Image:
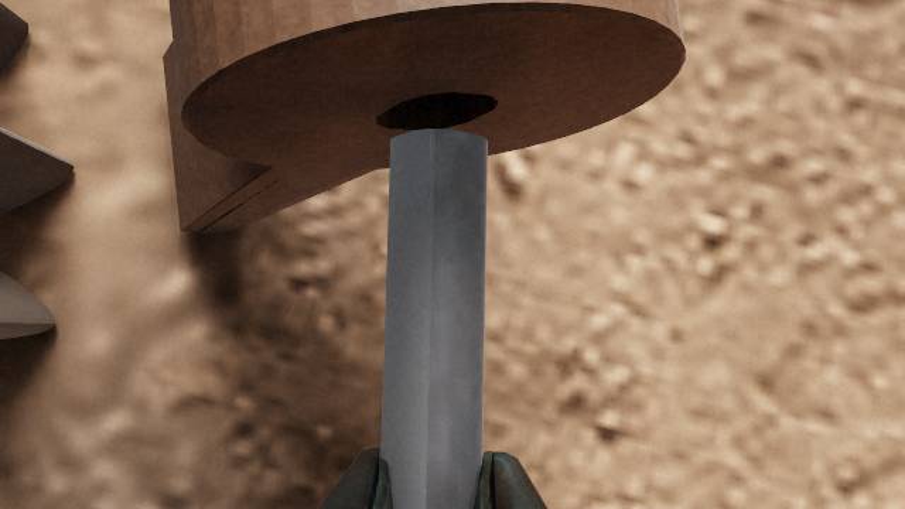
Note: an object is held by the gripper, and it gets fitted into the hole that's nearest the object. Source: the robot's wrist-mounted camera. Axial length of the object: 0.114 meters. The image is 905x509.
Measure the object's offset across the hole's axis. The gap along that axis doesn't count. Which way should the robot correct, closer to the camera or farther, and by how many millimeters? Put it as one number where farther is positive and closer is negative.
+3.4 mm

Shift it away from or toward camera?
Away

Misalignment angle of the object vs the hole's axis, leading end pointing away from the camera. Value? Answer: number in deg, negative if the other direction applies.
0.8

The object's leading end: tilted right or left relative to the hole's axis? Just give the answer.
Right

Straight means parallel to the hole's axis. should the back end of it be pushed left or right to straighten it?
right
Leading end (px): [438, 141]
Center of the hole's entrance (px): [436, 112]
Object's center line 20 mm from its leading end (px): [435, 298]
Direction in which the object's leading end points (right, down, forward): [0.02, -0.99, 0.11]
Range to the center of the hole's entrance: 10.4 cm
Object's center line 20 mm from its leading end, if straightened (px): [459, 297]
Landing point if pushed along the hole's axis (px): [434, 105]
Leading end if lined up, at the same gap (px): [441, 147]
